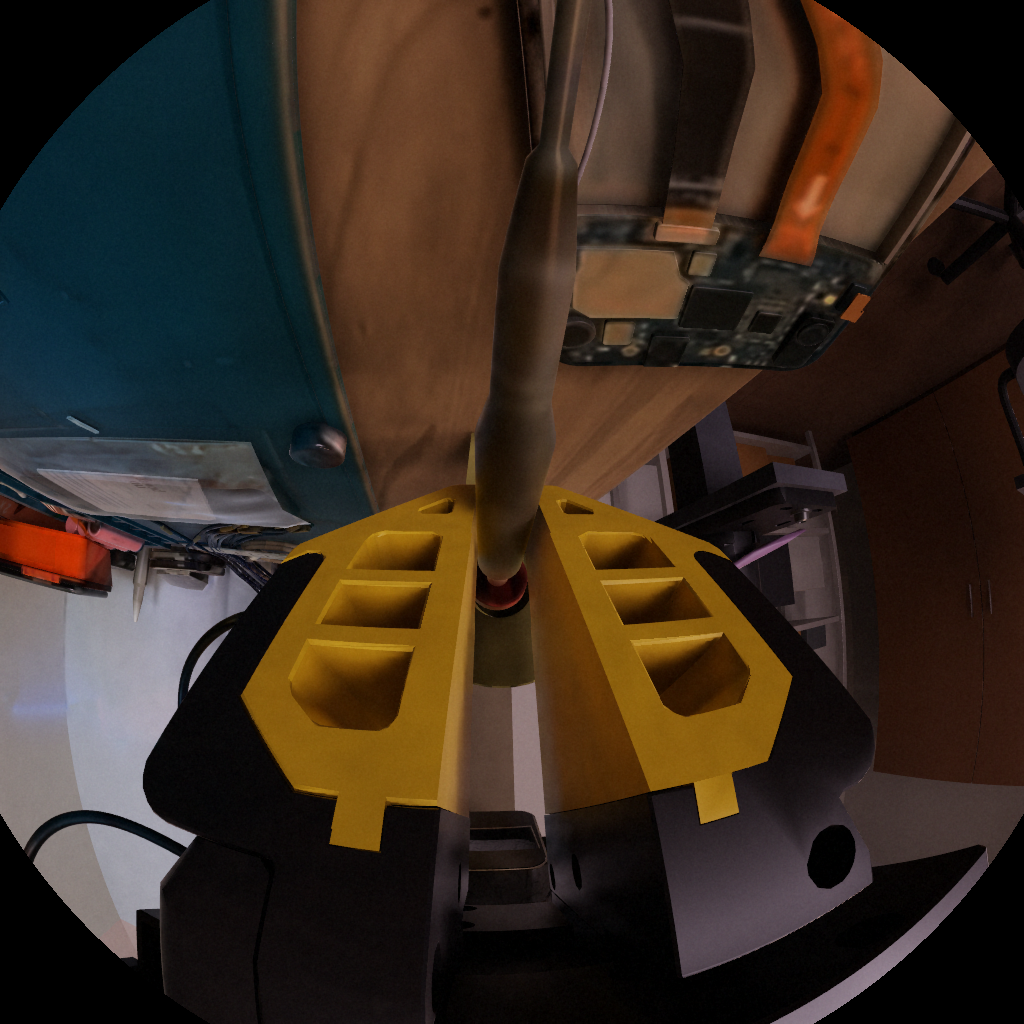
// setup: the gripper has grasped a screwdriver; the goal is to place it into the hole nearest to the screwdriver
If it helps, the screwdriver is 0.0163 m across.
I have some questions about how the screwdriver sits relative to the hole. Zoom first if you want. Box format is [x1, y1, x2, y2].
[390, 470, 580, 660]
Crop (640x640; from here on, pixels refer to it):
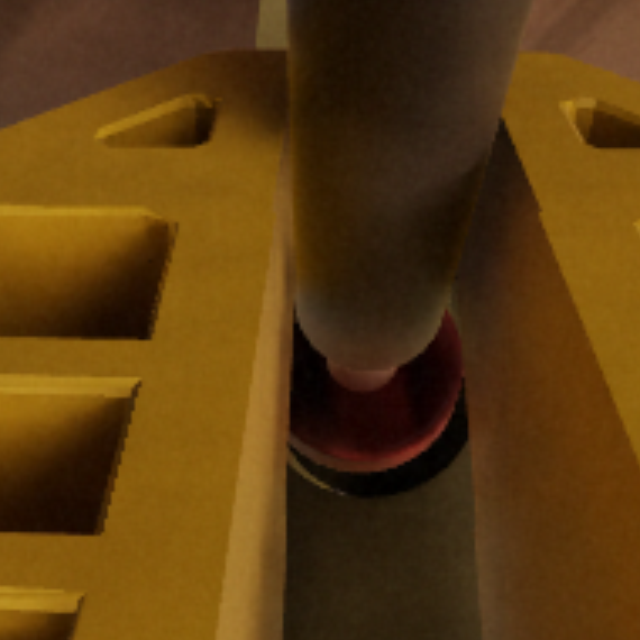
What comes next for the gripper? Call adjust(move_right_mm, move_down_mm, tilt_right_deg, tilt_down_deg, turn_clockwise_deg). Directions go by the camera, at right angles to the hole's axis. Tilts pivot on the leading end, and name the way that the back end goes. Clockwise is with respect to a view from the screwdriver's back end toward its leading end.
adjust(0.4, -0.3, -5, 10, 0)
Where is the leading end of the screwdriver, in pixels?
(359, 379)
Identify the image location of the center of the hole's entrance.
(369, 384)
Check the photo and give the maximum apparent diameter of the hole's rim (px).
226
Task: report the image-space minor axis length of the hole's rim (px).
222
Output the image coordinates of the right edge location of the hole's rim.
(483, 384)
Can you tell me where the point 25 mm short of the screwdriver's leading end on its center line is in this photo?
(372, 280)
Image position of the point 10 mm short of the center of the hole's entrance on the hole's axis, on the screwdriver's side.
(362, 373)
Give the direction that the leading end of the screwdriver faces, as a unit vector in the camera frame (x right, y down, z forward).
[-0.07, 0.43, 0.90]
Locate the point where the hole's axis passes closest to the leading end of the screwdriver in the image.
(363, 375)
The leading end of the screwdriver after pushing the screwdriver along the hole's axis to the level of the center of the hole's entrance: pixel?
(365, 388)
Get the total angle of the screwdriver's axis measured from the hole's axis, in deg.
11
